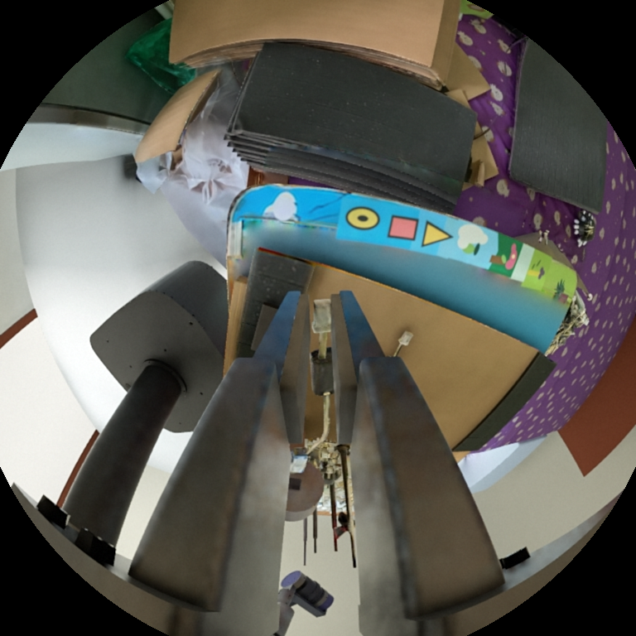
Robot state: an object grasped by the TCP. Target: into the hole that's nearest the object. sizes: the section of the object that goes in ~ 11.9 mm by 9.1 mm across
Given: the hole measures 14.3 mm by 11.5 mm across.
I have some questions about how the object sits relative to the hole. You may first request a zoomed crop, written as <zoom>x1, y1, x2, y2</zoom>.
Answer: <zoom>240, 430, 340, 530</zoom>
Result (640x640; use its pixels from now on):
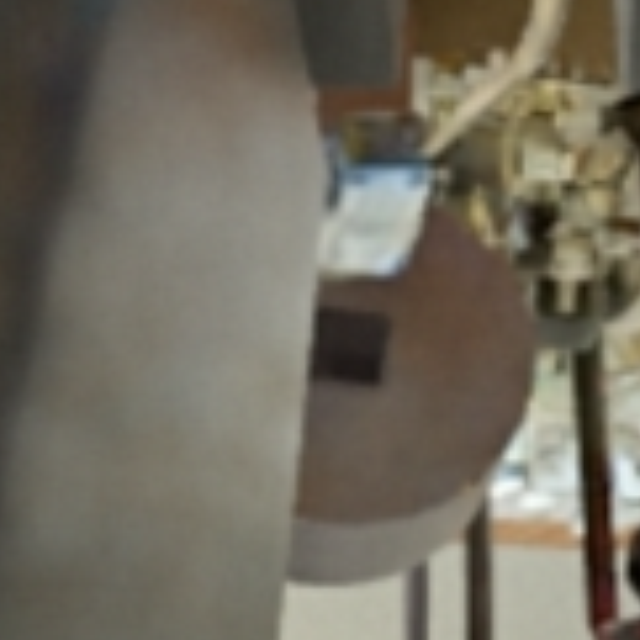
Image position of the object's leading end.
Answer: [353, 245]
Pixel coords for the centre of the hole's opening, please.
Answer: [337, 345]
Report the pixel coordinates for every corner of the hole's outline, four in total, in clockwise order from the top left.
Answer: [288, 301], [393, 314], [387, 388], [279, 375]
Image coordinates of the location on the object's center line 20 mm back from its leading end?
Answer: [369, 175]
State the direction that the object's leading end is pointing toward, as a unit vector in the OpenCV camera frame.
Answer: [-0.16, 0.86, 0.49]
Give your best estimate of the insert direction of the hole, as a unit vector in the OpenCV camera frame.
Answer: [-0.14, 0.86, 0.49]
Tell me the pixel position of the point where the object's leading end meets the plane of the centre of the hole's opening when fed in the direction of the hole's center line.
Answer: [339, 323]
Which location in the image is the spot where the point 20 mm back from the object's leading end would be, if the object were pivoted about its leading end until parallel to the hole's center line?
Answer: [366, 175]
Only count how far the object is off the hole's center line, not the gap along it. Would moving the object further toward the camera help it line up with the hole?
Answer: Yes
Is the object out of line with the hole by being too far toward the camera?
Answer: No
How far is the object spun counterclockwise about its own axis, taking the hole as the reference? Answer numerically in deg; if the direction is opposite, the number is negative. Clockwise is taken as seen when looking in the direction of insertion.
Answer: +16
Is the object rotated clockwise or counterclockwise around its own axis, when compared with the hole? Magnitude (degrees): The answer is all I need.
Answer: 16 degrees counterclockwise
